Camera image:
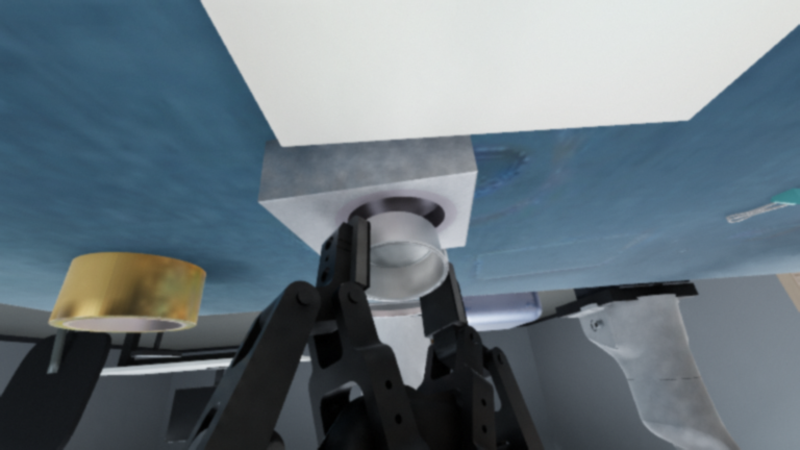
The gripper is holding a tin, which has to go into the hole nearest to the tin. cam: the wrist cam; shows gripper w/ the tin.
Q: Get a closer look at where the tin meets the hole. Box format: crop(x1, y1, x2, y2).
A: crop(310, 180, 490, 360)
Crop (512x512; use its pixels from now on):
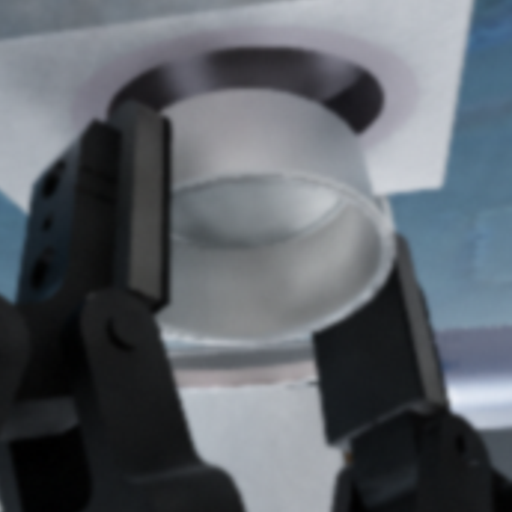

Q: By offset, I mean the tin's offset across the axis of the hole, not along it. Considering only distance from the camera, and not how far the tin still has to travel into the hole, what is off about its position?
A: It is too far from the camera

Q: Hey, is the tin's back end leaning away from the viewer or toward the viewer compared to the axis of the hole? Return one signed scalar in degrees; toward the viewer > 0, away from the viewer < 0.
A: +19

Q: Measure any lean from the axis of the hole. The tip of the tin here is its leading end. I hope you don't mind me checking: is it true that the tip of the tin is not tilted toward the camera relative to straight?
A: Yes

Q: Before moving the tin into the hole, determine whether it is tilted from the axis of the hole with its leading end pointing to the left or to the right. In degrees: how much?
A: 1 degree left
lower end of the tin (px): (239, 175)
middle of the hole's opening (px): (246, 116)
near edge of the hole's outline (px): (241, 47)
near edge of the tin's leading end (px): (231, 85)
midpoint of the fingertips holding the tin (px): (246, 214)
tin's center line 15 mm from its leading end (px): (245, 239)
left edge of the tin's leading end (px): (114, 186)
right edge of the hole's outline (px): (383, 105)
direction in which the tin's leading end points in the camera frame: [-0.08, -0.72, 0.69]
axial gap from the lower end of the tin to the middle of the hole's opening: 0.72 cm
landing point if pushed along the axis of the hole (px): (237, 140)
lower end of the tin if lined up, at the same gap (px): (249, 152)
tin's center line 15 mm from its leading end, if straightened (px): (245, 251)
